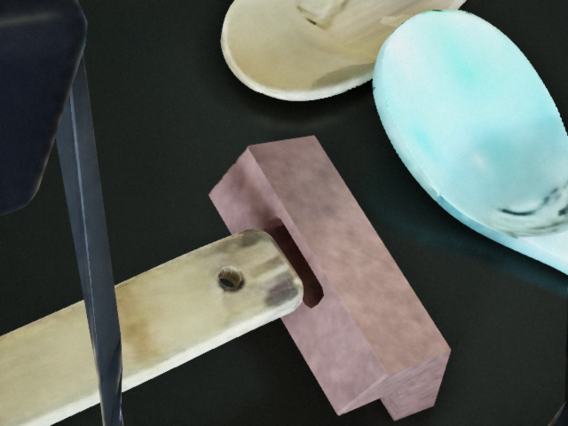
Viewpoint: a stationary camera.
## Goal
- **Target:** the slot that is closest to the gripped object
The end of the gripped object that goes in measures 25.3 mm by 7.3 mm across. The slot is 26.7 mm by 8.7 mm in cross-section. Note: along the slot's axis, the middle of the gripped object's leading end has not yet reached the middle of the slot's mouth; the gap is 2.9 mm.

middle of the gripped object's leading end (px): (286, 263)
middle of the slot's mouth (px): (293, 262)
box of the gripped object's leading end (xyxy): [266, 231, 308, 296]
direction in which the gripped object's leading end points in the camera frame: [0.81, -0.34, 0.47]
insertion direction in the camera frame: [0.70, -0.15, 0.70]
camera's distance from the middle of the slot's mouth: 29.3 cm
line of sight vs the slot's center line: 46°
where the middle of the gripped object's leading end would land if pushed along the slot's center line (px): (294, 261)
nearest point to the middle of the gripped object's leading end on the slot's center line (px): (285, 264)
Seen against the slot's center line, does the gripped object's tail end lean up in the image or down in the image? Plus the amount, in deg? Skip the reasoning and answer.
8° down
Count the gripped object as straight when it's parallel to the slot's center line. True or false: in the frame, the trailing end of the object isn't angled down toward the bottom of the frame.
False
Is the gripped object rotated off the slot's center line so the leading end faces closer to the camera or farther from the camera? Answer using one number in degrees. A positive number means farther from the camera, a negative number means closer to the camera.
-17
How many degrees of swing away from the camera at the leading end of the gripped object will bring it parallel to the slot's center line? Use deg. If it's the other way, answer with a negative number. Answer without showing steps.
17
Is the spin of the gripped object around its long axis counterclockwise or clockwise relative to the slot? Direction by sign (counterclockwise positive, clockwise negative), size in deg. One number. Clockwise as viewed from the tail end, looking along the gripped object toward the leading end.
3
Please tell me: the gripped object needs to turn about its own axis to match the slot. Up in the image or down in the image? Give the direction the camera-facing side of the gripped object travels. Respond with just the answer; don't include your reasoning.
down
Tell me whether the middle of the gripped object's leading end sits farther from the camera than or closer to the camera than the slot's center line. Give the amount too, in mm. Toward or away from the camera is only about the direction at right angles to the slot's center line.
0.4 mm closer
